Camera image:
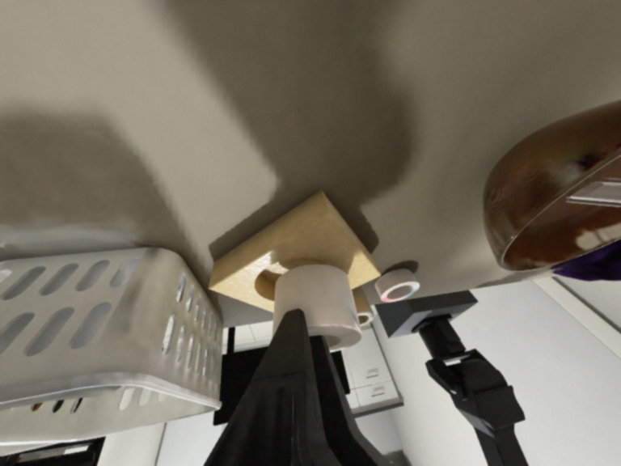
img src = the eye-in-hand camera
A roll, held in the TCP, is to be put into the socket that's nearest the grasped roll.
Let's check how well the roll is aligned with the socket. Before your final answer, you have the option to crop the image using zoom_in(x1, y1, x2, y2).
zoom_in(200, 180, 400, 380)
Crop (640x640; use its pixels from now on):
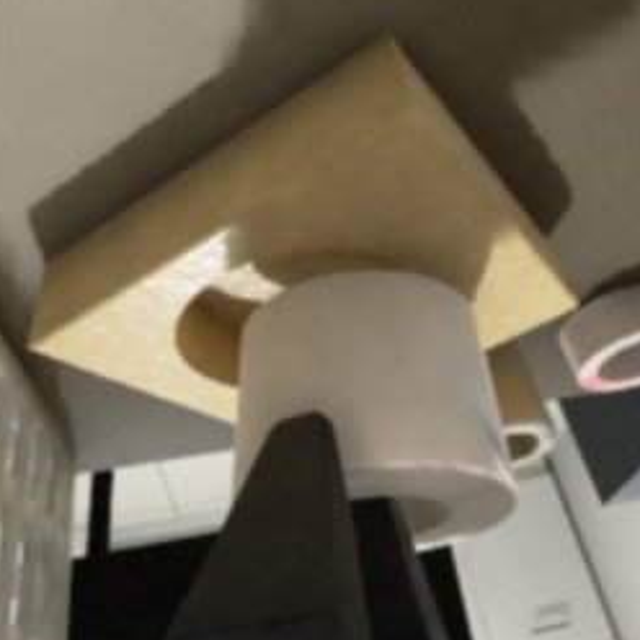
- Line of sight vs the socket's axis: 59°
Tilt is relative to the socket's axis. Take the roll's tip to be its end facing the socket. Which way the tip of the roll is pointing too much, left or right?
It points too much to the right.
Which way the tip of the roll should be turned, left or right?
It should be turned to the left.
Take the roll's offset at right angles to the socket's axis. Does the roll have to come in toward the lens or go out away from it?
in
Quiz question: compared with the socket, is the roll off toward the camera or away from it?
Away from it
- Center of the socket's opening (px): [306, 329]
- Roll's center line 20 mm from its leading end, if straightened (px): [376, 415]
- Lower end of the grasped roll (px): [360, 339]
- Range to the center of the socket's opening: 16.1 cm
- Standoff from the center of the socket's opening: 0.0034 m
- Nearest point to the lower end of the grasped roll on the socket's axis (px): [308, 340]
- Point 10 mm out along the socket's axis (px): [311, 365]
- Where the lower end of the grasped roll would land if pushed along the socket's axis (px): [358, 327]
